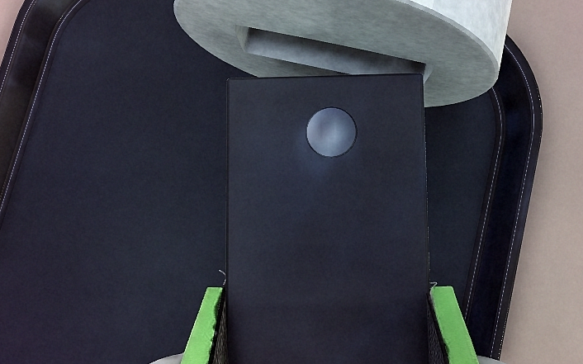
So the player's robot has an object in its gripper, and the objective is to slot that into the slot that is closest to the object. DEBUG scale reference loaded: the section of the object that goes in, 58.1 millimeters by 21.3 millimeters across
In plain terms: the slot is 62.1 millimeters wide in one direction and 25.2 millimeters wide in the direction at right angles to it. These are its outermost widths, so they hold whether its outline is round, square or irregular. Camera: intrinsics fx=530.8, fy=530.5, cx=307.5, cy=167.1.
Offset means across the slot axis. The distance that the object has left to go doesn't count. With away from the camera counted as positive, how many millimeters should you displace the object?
2.6 mm
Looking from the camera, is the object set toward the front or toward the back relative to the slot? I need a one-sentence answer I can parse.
It is set toward the front.
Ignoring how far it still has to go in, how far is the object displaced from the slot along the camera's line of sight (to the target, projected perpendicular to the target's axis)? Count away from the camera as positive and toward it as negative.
-2.6 mm
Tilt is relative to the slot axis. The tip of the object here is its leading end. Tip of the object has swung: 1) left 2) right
1
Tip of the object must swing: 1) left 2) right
2
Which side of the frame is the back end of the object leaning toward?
Right
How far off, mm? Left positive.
0.6 mm
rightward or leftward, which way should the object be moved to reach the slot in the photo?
rightward
